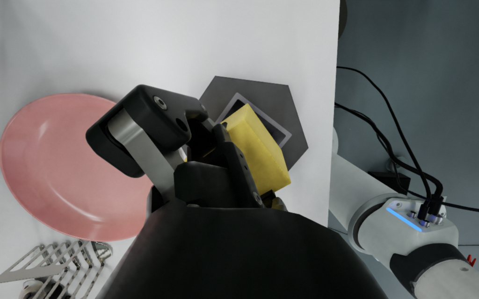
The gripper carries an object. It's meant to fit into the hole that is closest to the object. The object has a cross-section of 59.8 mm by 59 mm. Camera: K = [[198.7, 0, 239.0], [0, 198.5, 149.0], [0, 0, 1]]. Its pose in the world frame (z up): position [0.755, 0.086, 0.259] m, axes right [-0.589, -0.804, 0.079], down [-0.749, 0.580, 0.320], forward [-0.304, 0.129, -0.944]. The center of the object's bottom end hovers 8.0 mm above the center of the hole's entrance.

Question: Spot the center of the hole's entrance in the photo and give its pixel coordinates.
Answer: (244, 142)
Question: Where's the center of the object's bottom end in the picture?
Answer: (241, 143)
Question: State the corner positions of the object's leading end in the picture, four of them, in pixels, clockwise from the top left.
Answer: (201, 136), (247, 102), (281, 150), (236, 178)
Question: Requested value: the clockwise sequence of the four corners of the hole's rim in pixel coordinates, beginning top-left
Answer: (237, 98), (286, 135), (249, 179), (201, 148)
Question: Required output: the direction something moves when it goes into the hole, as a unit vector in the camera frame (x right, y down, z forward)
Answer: [-0.08, -0.32, 0.94]
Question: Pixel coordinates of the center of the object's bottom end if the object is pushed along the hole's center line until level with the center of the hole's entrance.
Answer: (240, 141)
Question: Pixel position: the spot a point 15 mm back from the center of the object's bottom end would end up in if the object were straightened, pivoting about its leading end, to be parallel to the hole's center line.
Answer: (242, 148)
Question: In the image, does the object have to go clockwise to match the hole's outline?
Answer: No.
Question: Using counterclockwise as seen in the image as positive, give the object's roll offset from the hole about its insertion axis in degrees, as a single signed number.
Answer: -16
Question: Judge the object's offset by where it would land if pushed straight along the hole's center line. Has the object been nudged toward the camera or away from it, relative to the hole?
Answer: Toward it
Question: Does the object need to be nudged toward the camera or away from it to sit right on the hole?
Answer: Away from it
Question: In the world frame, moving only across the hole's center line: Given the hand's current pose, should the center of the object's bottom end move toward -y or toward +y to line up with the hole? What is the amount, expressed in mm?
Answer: -y, 3 mm
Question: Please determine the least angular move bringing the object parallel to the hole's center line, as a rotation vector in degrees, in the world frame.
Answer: [10, -2, 0]
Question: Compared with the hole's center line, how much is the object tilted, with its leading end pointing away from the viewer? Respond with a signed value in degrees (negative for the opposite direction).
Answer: -2
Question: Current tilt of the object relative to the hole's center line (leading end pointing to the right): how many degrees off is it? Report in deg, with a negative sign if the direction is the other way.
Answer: 10
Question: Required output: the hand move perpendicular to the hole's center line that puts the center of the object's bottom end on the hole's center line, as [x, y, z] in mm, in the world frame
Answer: [-3.1, -2.6, 0.0]
